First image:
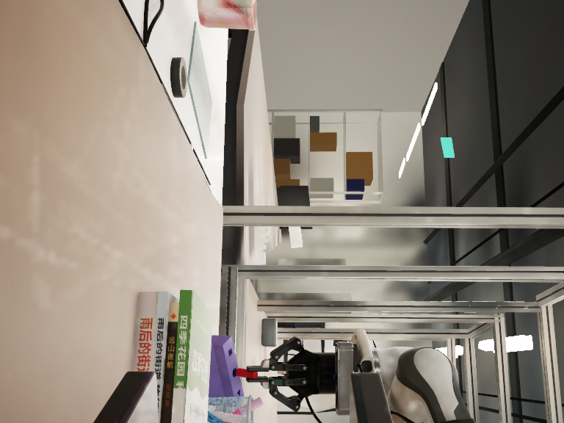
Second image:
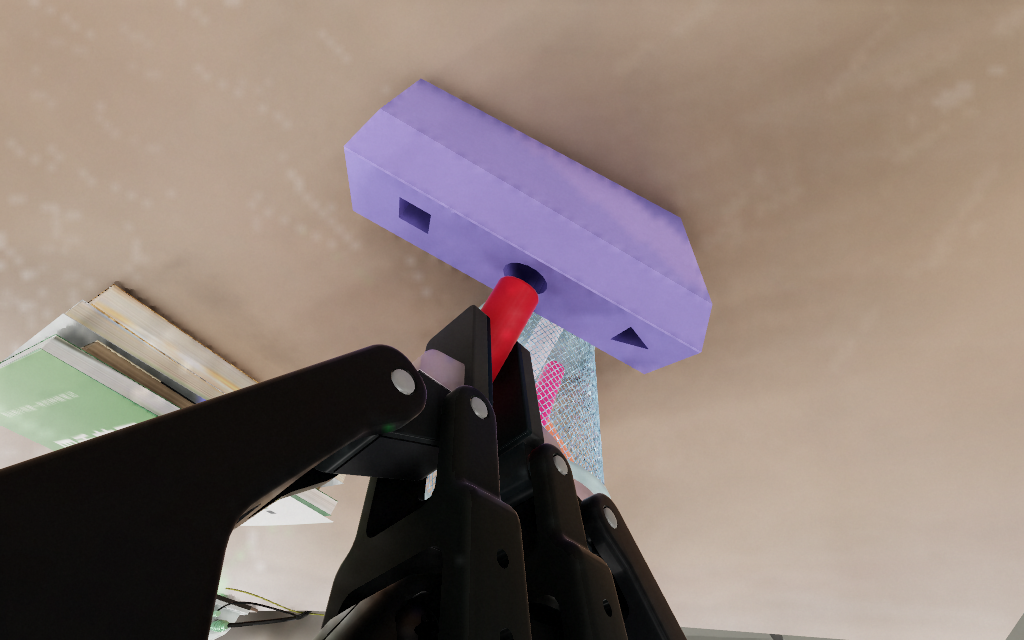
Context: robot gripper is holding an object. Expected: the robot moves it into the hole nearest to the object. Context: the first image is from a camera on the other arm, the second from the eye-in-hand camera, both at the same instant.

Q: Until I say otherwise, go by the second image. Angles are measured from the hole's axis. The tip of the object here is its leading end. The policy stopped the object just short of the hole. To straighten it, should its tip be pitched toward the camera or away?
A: Its tip should be pitched away from the camera.

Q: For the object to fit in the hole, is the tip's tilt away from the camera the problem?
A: No

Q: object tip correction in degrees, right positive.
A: -3

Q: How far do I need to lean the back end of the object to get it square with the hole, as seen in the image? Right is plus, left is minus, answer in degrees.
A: 3°

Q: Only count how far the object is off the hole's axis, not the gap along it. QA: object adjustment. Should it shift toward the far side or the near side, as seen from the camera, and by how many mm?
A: Far side, 2.4 mm
